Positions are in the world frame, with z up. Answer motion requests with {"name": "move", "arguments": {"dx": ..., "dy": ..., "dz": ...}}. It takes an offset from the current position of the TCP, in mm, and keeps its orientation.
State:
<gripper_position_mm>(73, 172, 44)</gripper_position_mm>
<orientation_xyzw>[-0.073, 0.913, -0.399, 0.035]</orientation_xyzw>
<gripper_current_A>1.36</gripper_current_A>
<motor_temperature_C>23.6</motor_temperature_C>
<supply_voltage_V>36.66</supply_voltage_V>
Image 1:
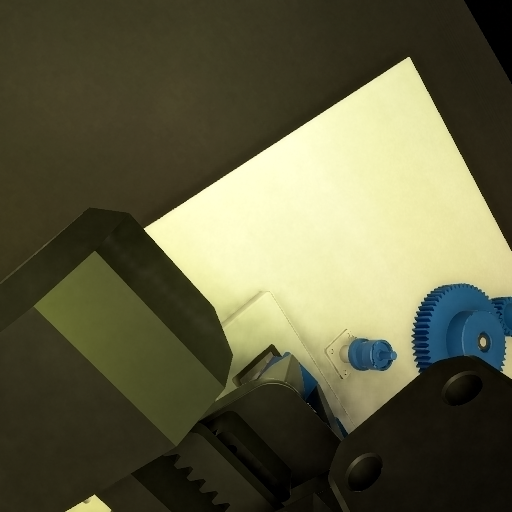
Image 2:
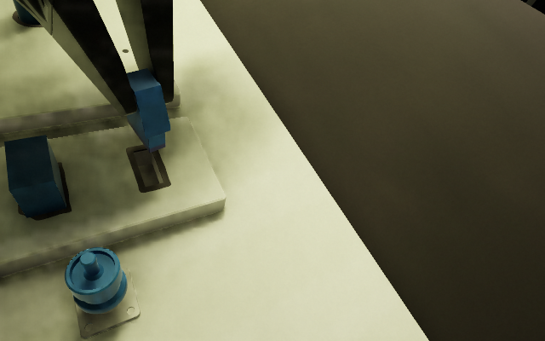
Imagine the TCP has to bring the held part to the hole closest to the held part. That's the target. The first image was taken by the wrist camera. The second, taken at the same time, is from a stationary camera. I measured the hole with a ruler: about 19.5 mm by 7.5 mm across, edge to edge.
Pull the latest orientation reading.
[-0.073, 0.913, -0.399, 0.035]

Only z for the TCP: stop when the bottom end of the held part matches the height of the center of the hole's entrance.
{"name": "move", "arguments": {"dx": 0, "dy": 0, "dz": -13}}

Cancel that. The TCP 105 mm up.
{"name": "move", "arguments": {"dx": 0, "dy": 0, "dz": 105}}
